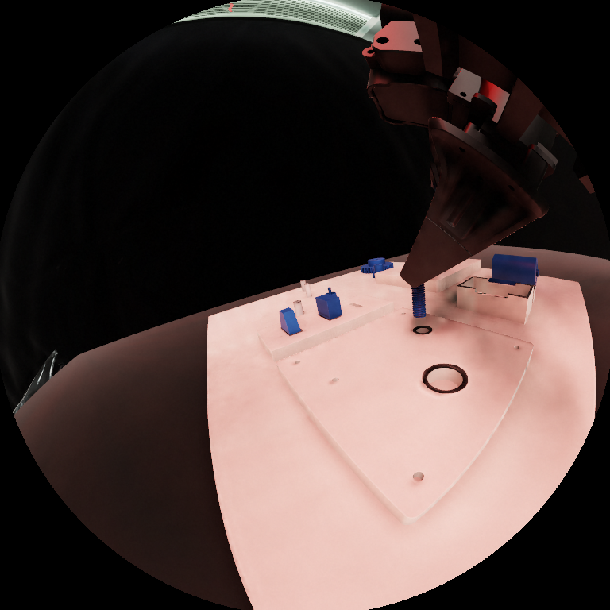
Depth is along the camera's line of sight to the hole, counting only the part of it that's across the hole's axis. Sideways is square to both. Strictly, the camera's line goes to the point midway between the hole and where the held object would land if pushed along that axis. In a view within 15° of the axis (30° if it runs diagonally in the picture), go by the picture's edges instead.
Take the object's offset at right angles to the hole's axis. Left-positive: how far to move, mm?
-2.1 mm

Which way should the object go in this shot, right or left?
It should go right.

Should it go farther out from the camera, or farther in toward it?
Farther out from the camera, 9.9 mm.

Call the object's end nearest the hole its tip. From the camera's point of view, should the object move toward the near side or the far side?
Toward the far side.

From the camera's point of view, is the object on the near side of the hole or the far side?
The near side.
